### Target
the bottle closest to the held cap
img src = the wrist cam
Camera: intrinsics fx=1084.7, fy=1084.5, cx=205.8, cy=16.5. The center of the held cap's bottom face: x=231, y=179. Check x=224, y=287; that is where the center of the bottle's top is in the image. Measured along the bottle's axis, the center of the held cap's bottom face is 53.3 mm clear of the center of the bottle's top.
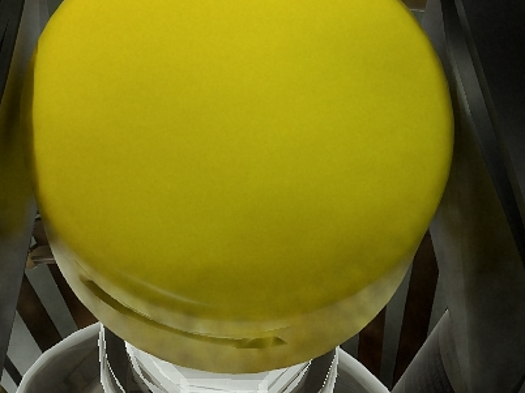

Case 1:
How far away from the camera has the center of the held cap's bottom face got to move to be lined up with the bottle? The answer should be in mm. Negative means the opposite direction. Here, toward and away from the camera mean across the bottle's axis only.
8

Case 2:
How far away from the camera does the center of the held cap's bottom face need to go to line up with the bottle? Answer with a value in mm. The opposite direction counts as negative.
8

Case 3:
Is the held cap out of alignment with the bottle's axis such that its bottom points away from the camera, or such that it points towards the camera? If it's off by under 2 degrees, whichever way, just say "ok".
ok

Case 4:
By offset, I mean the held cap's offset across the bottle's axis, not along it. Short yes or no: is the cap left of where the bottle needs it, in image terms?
Yes

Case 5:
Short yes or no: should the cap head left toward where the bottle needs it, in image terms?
No

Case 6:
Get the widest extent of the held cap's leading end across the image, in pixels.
382 px

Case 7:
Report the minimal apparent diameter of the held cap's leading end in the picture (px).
356 px

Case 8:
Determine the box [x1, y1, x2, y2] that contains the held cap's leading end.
[40, 17, 422, 374]

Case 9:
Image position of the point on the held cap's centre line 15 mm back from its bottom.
x=237, y=105

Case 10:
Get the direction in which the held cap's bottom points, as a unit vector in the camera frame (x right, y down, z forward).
[-0.01, 0.52, 0.86]

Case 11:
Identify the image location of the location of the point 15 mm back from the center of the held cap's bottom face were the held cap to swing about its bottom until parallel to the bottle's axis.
x=240, y=102

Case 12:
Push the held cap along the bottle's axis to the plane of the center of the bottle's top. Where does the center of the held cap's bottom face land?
x=213, y=342
